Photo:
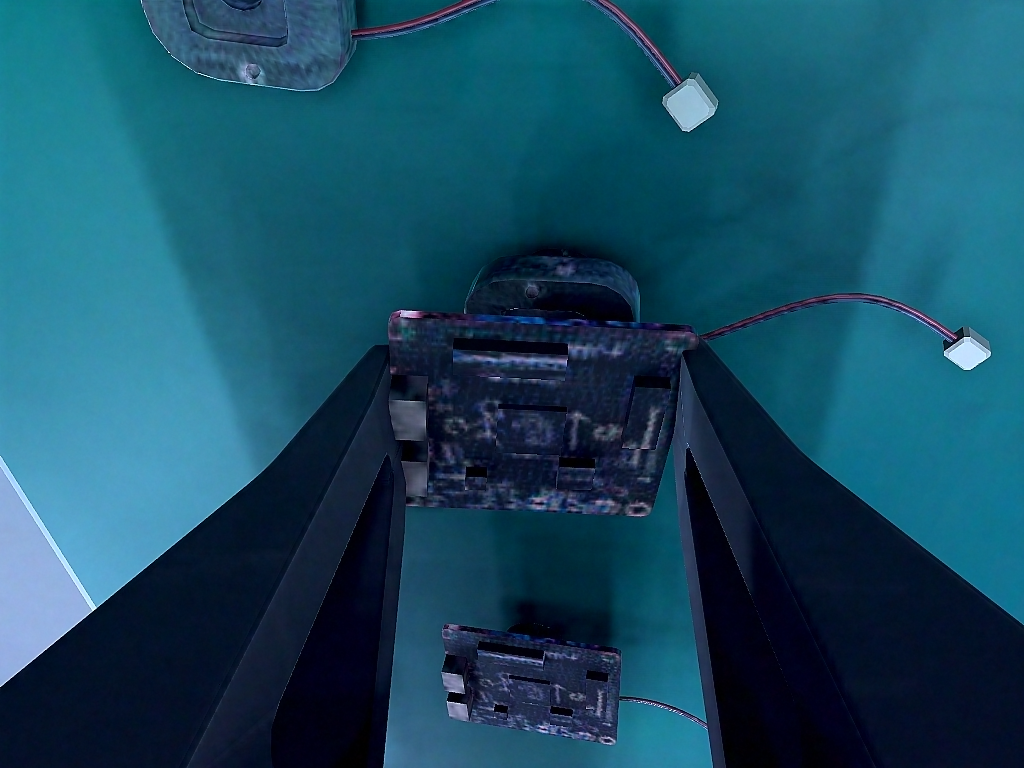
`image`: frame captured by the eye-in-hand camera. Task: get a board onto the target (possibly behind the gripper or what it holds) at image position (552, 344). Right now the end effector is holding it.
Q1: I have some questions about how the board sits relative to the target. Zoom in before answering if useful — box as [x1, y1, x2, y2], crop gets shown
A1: [300, 180, 750, 630]
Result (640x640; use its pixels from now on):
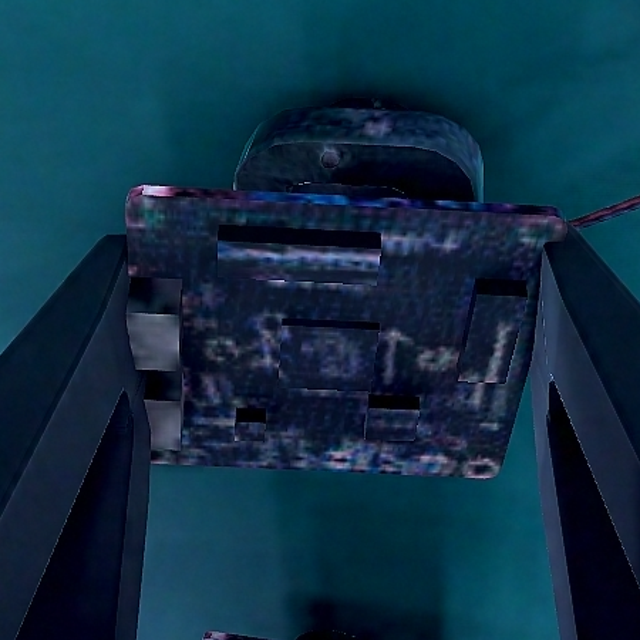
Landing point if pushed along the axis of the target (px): (358, 234)
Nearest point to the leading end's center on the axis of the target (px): (333, 336)
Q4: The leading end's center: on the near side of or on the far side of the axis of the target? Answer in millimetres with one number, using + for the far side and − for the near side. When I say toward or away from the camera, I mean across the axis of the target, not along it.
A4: 0.2
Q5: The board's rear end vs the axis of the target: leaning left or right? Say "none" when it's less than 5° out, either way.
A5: Right
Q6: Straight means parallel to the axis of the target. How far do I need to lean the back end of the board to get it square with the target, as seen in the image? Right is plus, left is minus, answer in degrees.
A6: -10°
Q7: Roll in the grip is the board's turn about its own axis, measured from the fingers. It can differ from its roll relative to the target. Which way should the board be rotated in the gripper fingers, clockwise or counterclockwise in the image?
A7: Counterclockwise
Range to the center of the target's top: 13.9 cm
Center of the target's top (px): (359, 233)
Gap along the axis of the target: 15.2 mm
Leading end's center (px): (332, 337)
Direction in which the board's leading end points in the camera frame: [0.01, -0.72, 0.69]
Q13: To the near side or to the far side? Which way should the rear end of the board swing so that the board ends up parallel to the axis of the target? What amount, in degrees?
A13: 1° to the near side
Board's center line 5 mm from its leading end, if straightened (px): (323, 375)
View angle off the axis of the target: 42°
